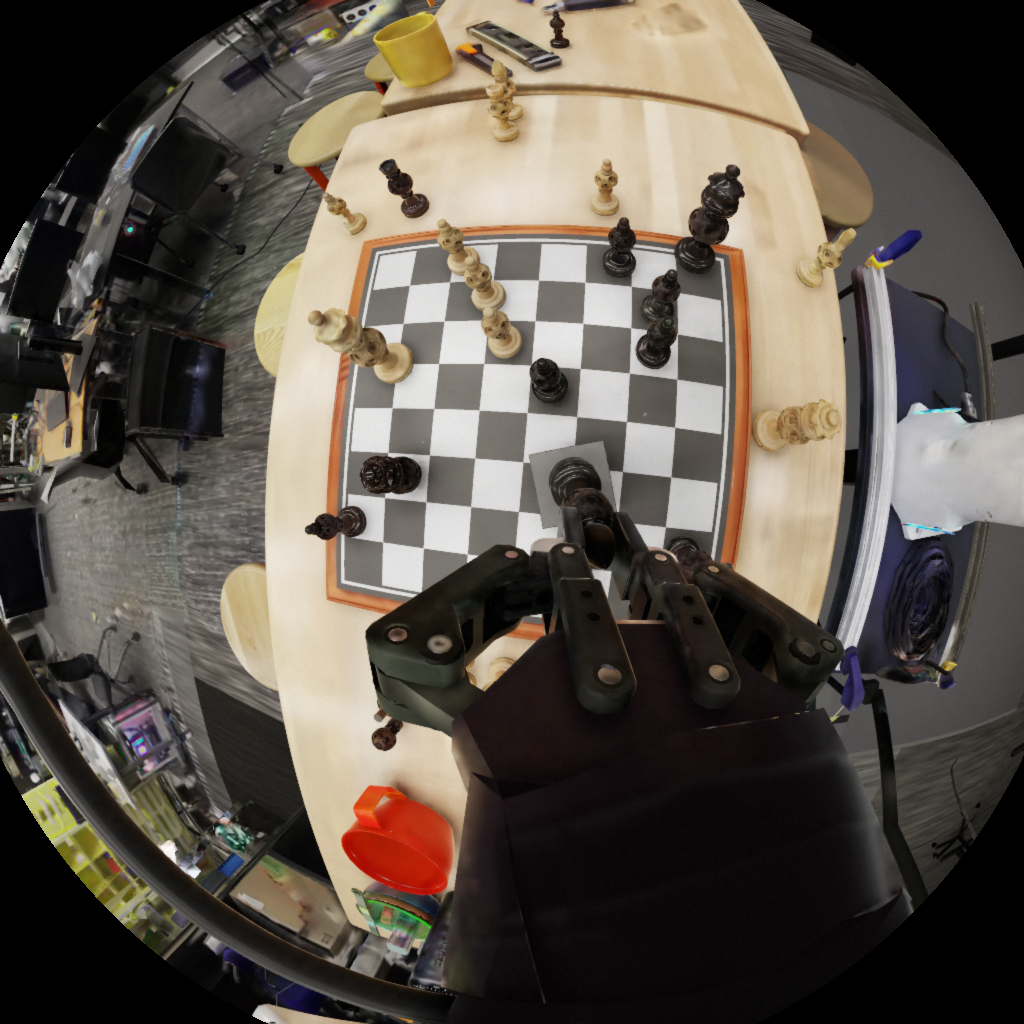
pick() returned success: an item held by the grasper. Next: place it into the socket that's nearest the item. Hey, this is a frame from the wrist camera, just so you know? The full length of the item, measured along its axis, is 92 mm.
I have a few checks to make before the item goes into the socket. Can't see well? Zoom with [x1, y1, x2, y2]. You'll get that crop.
[460, 330, 710, 580]
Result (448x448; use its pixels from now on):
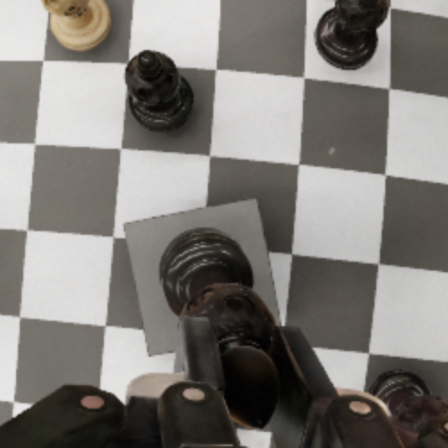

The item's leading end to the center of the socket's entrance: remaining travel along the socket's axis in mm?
Unclear from nearly end-on: probably 9 to 36 mm. A look from the side would help.

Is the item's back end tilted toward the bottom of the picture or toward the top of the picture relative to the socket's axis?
Down

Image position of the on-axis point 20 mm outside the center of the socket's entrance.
(203, 274)

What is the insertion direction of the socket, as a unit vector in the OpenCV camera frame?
[0.17, -0.09, 0.98]

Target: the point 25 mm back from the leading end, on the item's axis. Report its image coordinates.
(214, 303)

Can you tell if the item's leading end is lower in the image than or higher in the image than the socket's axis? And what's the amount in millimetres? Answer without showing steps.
0 mm

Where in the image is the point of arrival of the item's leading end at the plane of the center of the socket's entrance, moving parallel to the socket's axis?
(205, 272)

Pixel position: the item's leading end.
(204, 273)

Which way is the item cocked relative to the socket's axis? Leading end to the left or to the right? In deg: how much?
8° left

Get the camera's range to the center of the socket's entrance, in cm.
25.9 cm

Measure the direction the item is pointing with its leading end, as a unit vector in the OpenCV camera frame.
[0.02, -0.42, 0.91]
